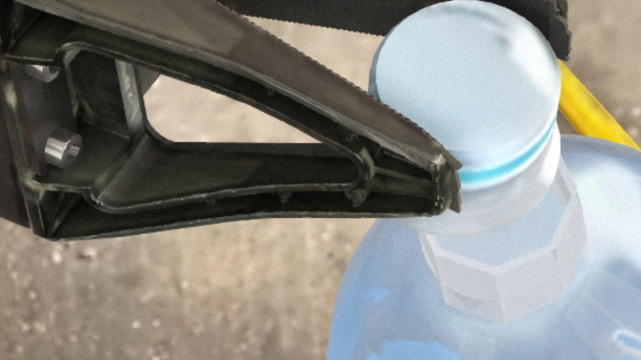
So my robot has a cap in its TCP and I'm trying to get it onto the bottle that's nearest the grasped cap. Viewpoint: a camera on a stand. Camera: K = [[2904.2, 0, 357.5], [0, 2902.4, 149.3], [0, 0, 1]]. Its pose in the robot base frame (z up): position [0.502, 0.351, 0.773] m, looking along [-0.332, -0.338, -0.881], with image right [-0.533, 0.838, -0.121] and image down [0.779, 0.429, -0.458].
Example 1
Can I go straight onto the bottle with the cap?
Not yet. Tilt the cap's upper end 9° left, pivoting on its leading end. Move the cap 4 mm right and 4 mm toward the camera. Then guide it straight on.
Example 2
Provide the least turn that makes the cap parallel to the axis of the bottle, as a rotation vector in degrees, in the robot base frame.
[7, 7, 0]
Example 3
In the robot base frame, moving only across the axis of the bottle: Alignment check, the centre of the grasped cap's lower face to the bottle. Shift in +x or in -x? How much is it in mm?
0 mm
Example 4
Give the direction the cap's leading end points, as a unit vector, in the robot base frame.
[0.11, -0.12, -0.99]
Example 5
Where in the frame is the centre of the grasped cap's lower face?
[456, 148]
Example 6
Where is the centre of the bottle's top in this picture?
[493, 199]
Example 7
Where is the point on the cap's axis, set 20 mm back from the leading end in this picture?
[465, 86]
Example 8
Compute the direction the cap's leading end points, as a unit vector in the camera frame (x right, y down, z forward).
[-0.04, 0.49, 0.87]
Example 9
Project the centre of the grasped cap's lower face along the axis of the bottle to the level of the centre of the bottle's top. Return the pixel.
[463, 182]
